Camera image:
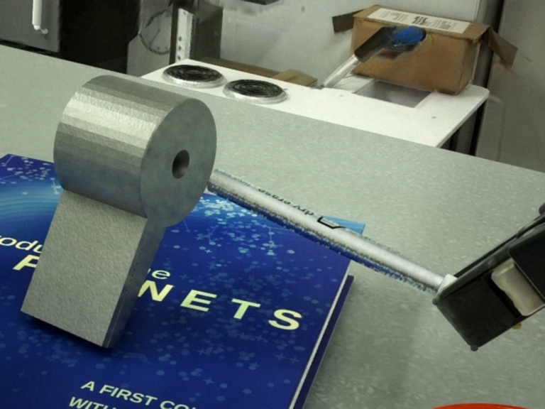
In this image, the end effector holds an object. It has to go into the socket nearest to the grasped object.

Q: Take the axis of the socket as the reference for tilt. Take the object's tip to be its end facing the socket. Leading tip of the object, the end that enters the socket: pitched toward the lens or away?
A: Toward the lens

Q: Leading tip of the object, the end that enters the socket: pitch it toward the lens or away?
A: Away

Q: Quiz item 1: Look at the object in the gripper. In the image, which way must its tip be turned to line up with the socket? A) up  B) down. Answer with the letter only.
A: B

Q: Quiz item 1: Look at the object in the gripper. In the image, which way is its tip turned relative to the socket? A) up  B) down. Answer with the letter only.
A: A

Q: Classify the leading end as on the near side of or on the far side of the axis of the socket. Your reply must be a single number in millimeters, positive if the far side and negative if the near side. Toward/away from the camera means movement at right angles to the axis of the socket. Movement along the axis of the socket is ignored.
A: 4

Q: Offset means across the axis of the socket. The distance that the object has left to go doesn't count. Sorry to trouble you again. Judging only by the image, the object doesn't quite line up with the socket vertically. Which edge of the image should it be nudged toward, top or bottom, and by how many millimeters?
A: Top, 2 mm

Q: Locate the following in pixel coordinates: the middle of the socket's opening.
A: x=180, y=164

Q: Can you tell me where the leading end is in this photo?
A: x=213, y=179

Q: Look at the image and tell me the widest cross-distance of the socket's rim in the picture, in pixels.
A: 30 px

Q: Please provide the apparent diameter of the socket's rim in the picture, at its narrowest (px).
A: 16 px

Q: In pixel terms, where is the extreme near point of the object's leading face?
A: x=207, y=177

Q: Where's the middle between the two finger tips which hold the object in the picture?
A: x=466, y=308

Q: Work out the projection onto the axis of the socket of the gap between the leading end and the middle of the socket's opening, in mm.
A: 13 mm

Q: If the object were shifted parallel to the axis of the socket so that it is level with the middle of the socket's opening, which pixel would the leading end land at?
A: x=184, y=170

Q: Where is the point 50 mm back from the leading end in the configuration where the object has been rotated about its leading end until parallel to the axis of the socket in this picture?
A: x=327, y=216
